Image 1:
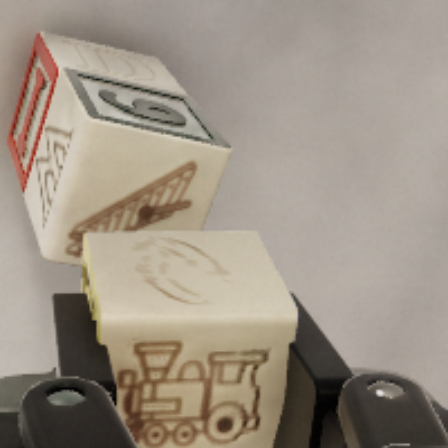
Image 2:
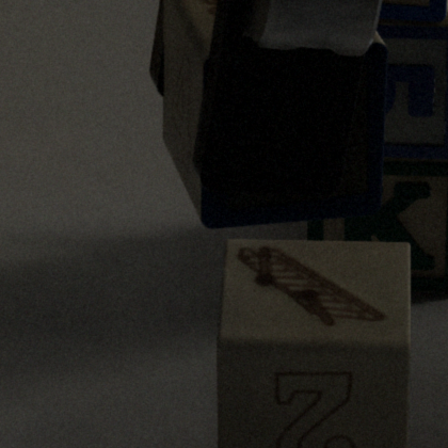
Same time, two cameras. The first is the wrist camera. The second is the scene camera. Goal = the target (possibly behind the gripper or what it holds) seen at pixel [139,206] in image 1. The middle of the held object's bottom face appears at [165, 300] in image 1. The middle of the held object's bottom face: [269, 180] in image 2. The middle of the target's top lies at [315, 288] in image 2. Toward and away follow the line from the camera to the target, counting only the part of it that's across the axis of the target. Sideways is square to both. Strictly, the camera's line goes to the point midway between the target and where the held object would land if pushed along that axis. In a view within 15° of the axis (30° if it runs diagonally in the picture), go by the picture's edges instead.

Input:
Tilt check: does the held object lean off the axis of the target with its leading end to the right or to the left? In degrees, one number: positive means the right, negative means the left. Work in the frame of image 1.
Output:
4
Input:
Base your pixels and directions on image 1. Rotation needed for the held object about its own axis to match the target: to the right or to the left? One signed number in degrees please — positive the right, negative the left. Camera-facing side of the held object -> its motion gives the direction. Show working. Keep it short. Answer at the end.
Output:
Across its leading end, its midline runs from [80, 301] to [247, 298]
Matched to the target, that would run from [84, 281] to [242, 317]
So it's rolled about 15° to the left
Final answer: 15
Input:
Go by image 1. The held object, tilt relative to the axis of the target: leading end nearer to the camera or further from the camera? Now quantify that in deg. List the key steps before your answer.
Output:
If it were straight, the held object would be seen about 36° from end-on
It's seen about 31° from end-on
Its tail end leans 36 - 31 = 5° nearer to the camera, so its leading end points further from the camera
Final answer: 5° further
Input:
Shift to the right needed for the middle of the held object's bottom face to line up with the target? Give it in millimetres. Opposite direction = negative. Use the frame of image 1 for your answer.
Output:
3.4
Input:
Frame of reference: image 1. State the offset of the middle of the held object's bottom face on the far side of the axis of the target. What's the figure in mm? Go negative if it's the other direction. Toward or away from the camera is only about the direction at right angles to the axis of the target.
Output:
6.7
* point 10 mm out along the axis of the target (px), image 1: [152, 230]
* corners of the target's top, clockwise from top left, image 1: [88, 116], [236, 150], [183, 286], [42, 262]
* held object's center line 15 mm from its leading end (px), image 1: [179, 345]
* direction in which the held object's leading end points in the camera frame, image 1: [-0.02, -0.49, 0.87]
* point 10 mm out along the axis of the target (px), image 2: [316, 236]
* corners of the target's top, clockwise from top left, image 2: [224, 234], [412, 238], [411, 345], [215, 341]
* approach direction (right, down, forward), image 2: [0.04, 0.83, 0.55]
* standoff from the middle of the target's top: 21.7 mm
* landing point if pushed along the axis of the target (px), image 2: [269, 294]
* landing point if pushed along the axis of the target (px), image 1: [136, 240]
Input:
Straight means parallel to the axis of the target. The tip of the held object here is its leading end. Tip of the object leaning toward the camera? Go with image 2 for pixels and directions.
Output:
Yes
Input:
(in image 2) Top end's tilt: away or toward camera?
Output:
away
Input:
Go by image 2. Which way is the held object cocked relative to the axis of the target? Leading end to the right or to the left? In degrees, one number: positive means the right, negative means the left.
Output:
-1
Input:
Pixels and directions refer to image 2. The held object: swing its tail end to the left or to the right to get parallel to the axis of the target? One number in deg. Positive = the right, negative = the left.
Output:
-1
